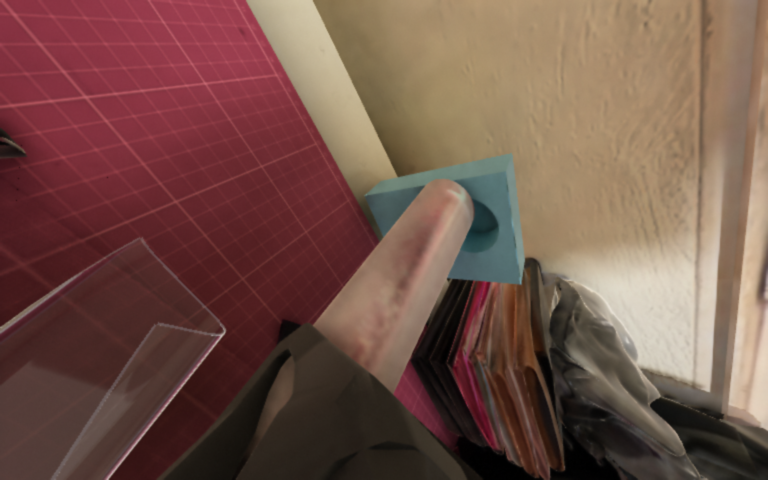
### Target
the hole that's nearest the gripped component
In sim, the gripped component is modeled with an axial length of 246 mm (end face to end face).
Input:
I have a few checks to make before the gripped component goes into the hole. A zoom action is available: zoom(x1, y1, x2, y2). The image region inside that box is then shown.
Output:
zoom(220, 80, 580, 440)
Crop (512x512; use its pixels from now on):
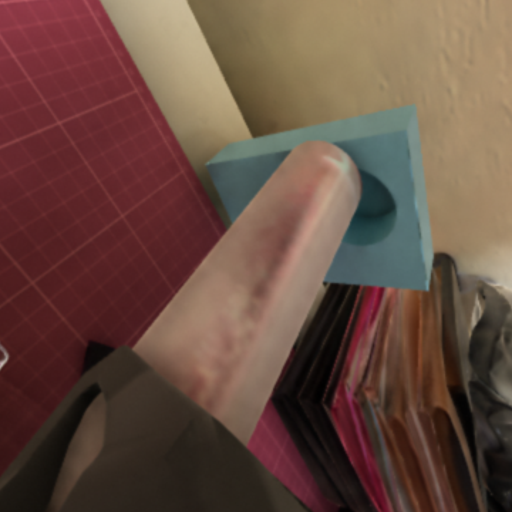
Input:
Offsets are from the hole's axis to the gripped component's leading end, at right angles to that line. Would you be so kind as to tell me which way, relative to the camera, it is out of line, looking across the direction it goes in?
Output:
Toward the camera
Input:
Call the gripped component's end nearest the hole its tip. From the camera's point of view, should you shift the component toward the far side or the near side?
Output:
The far side
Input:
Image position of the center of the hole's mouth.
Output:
[351, 208]
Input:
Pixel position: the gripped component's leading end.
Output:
[322, 181]
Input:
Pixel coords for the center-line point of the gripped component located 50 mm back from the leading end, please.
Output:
[282, 245]
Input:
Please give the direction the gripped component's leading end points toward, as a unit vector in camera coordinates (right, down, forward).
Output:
[0.49, -0.60, 0.63]
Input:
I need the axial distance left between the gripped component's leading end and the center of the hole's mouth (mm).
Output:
2.1 mm
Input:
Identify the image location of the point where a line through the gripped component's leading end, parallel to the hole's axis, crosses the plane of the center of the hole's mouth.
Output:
[323, 179]
